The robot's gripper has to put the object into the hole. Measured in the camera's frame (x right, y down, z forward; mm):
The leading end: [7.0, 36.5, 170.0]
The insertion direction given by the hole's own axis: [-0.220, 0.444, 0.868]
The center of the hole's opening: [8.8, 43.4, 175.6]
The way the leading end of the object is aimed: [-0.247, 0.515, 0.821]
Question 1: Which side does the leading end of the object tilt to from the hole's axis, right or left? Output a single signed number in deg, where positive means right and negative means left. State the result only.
-2
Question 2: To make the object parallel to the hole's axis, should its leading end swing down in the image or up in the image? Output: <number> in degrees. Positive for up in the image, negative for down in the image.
5
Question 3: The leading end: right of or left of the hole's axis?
Left
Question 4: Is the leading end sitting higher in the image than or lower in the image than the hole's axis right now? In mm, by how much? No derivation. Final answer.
Higher, 3.6 mm
